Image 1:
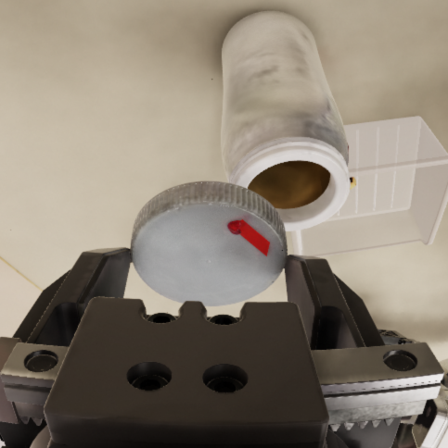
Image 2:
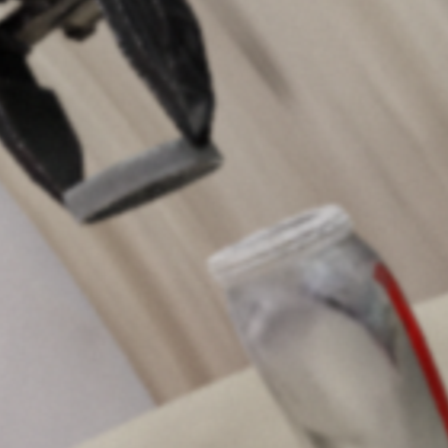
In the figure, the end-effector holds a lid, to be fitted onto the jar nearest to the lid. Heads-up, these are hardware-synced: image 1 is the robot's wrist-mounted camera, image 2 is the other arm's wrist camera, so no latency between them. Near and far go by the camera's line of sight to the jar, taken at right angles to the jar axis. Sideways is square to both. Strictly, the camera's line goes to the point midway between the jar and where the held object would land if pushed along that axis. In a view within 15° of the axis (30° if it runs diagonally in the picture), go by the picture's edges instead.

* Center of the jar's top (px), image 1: (290, 194)
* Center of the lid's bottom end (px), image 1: (208, 240)
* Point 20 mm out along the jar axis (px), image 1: (297, 236)
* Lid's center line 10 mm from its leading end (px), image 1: (208, 262)
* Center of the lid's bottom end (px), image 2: (151, 193)
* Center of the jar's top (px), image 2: (271, 231)
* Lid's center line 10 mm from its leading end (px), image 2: (133, 164)
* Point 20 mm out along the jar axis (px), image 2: (230, 168)
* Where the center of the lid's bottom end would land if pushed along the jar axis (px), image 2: (197, 260)
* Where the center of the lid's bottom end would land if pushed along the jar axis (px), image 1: (209, 190)
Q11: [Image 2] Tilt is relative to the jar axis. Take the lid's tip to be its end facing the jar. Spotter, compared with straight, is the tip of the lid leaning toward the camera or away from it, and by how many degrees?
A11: Toward the camera, 5°
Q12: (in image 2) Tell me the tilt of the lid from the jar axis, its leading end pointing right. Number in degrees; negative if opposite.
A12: -3
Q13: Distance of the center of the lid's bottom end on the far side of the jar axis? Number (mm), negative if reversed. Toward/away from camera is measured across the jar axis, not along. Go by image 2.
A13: 17
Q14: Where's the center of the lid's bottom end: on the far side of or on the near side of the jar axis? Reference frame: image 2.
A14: Far side
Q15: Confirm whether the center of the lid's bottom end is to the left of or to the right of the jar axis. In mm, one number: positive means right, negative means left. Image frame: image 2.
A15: -25
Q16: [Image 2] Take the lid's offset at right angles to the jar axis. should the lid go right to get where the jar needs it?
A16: yes
